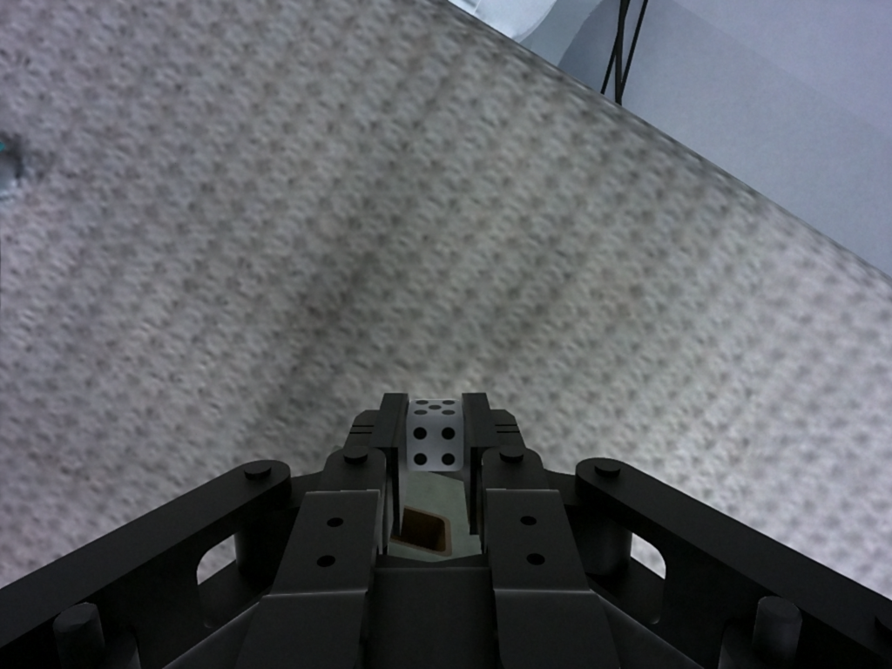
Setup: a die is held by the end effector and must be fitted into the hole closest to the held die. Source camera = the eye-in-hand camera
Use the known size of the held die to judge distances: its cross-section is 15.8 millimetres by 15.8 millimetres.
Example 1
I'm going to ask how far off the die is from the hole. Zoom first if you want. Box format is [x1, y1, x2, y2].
[270, 350, 520, 600]
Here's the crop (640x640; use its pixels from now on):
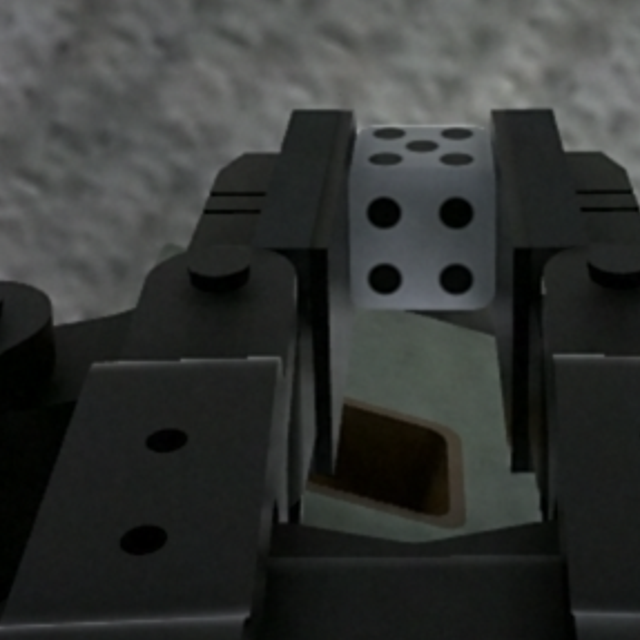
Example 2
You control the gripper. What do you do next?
Swing the die's back end 17 deg right and 8 deg farther from the camera, pivoting on its leading end. Then push it straight in.
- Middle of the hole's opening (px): [364, 450]
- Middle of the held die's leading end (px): [422, 281]
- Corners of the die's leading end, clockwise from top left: [357, 249], [491, 250], [494, 315], [347, 315]
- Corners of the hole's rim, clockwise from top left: [288, 387], [447, 432], [450, 521], [271, 471]
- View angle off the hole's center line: 63 deg
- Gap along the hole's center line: 20.9 mm
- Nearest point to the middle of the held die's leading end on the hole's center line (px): [419, 279]
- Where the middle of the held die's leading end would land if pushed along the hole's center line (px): [367, 452]
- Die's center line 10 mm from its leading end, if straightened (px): [449, 197]
